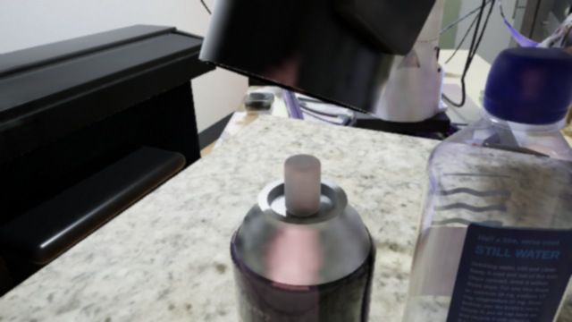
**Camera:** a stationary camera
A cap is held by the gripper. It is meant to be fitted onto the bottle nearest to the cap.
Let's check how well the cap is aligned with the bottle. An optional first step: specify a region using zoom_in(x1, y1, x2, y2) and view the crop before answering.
zoom_in(160, 0, 420, 260)
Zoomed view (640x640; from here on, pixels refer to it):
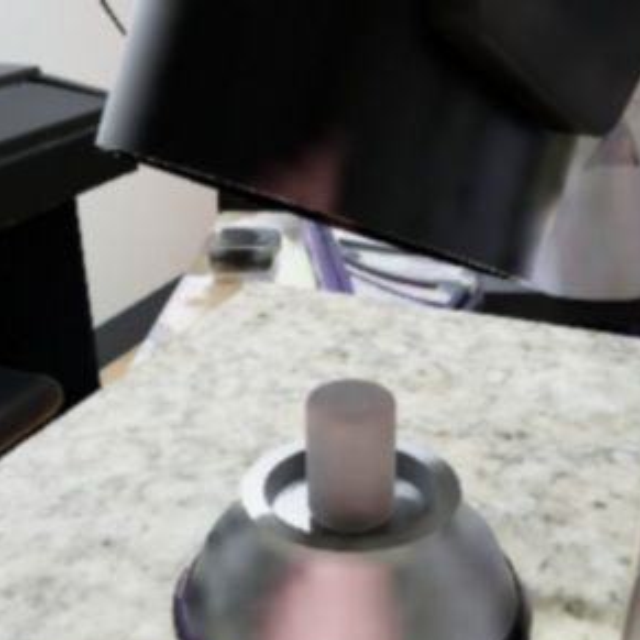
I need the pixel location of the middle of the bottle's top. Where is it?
(350, 395)
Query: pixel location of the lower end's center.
(314, 218)
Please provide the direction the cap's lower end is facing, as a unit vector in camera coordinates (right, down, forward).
[-0.31, 0.94, 0.15]
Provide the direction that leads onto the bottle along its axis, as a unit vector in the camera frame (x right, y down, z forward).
[0.02, 0.89, 0.46]
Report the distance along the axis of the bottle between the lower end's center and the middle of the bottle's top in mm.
24.9 mm
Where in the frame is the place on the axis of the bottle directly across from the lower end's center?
(350, 209)
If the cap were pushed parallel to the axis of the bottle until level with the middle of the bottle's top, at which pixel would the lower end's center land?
(318, 407)
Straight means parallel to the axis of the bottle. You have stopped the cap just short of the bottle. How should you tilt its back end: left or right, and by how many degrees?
Left, 18.6°
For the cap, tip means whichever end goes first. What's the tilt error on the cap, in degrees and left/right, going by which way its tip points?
18.6° left
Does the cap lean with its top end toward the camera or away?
away
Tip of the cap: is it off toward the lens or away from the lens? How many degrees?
Toward the lens, 19.0°
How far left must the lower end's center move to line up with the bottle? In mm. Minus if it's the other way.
-4.2
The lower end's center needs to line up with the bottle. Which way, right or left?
Right
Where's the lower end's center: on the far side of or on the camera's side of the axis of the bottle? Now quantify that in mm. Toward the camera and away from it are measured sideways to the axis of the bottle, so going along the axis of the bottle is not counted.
Camera's side, 3.4 mm
